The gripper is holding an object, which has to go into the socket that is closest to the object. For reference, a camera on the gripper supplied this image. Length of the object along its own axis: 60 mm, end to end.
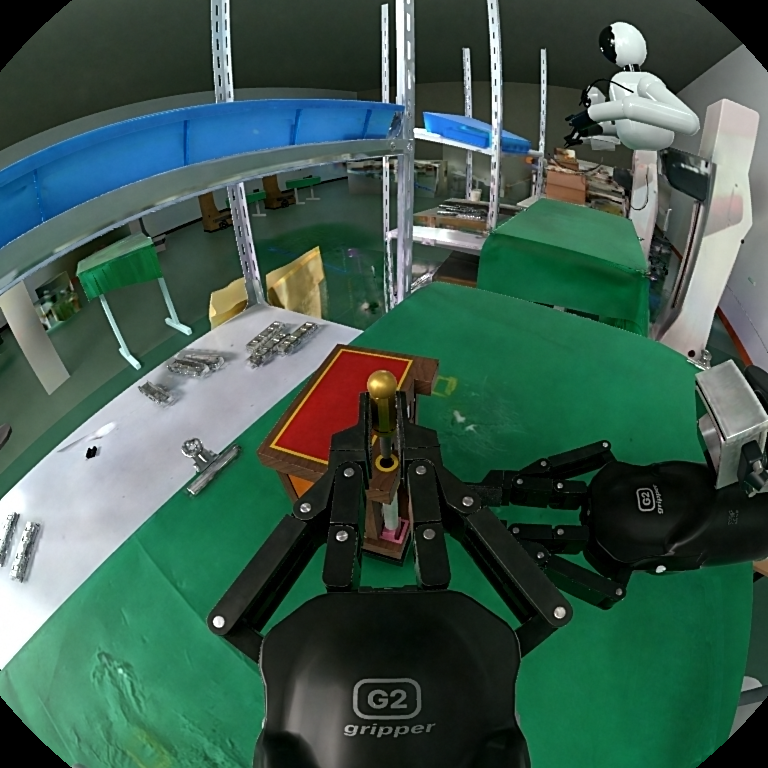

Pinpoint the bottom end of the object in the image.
[386, 456]

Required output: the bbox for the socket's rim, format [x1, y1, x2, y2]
[380, 457, 393, 467]

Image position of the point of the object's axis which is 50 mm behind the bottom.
[382, 389]

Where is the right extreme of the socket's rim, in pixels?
[393, 461]

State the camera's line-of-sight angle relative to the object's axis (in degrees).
39 degrees

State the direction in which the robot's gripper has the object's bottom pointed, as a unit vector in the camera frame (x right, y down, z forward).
[0.04, 0.78, 0.63]

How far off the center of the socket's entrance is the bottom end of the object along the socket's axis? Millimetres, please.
1 mm

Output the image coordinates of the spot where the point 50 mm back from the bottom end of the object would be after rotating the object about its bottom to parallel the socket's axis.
[382, 391]

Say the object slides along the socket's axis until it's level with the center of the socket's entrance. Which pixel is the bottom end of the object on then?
[386, 457]

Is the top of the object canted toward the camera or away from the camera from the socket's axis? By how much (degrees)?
away, 1 degree

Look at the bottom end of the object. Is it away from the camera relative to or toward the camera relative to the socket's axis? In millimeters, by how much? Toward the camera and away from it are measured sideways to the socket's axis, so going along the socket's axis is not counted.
away, 3 mm
